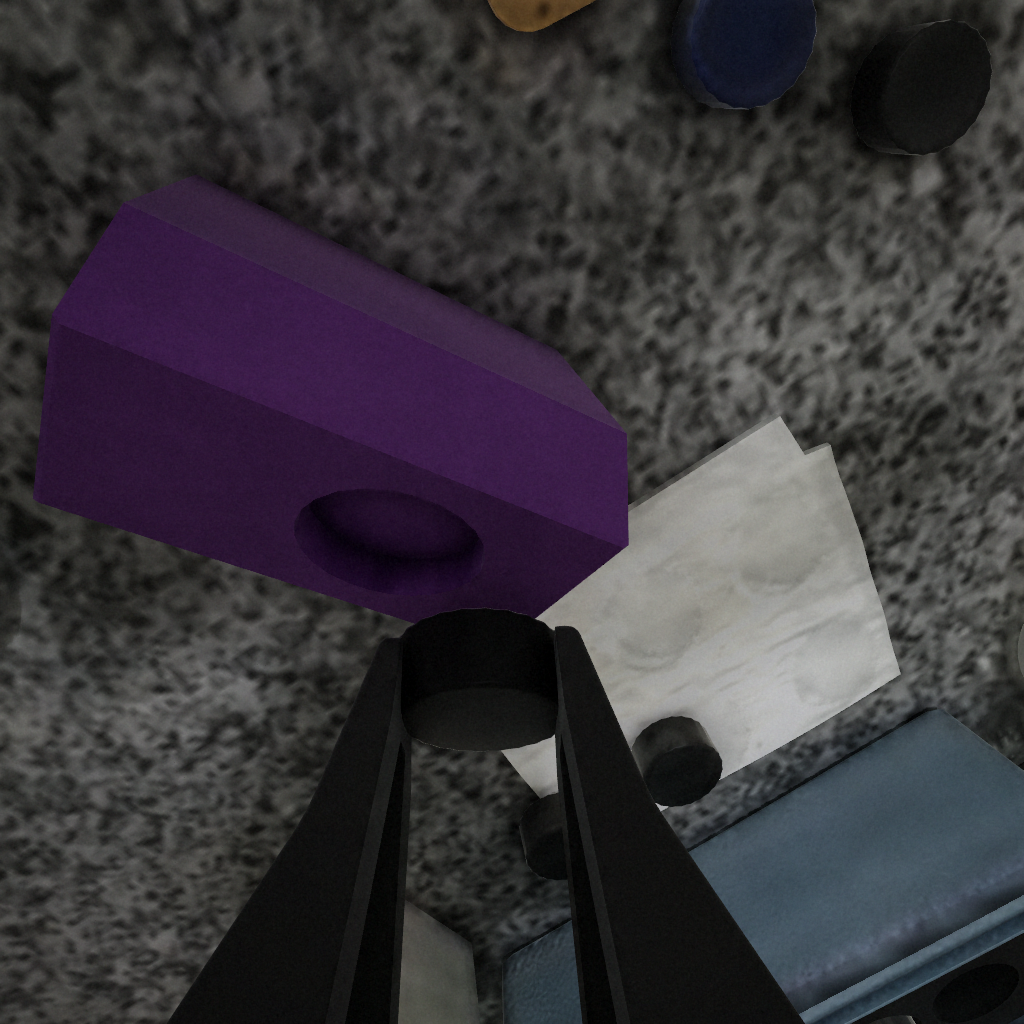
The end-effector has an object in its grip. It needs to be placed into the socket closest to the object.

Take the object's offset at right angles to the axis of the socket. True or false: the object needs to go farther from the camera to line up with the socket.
False

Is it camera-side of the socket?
No.

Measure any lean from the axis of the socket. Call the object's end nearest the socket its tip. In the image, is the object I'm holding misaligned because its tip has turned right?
No

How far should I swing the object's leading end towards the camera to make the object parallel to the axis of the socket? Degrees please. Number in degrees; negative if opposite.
1.4

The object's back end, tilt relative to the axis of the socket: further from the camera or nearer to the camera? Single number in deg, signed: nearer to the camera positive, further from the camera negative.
1.4

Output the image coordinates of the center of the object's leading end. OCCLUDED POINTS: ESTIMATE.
[479, 646]

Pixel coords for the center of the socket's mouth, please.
[390, 547]

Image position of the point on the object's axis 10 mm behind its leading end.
[480, 704]

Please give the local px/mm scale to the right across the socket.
6.1

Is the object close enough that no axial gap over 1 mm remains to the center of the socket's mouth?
No

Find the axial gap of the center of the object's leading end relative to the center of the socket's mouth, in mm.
13 mm

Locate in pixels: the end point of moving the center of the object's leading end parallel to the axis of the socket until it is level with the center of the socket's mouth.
[486, 580]

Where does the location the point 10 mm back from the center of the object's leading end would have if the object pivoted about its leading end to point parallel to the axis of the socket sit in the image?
[473, 704]
